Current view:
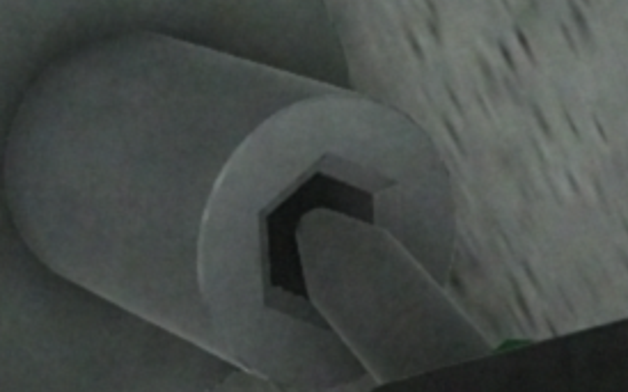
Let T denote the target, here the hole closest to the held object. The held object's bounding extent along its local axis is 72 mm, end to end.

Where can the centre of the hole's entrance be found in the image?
(333, 244)

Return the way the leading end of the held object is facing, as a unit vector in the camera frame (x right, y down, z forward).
[-0.38, -0.40, 0.83]

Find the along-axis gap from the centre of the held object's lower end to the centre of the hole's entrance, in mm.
6.1

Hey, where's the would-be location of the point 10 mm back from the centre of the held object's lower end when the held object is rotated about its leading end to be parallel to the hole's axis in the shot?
(392, 257)

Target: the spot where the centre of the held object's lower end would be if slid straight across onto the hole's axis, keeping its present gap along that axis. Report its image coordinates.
(377, 261)

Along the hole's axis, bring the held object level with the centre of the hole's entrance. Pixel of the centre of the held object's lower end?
(271, 209)

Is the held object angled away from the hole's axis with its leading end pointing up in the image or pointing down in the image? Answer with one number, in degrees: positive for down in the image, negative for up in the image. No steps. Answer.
-15.1

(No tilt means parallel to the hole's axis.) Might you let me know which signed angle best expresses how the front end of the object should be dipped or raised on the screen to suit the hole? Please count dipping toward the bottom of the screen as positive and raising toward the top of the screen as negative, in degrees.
+15.1°

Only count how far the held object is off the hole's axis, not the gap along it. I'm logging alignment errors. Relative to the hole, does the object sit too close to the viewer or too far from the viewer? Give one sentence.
It sits too close to the viewer.

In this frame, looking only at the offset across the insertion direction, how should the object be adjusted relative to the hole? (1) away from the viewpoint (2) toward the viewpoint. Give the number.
1

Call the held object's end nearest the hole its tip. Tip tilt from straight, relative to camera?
1.8° away from the camera.

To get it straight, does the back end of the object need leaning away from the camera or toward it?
Away from the camera
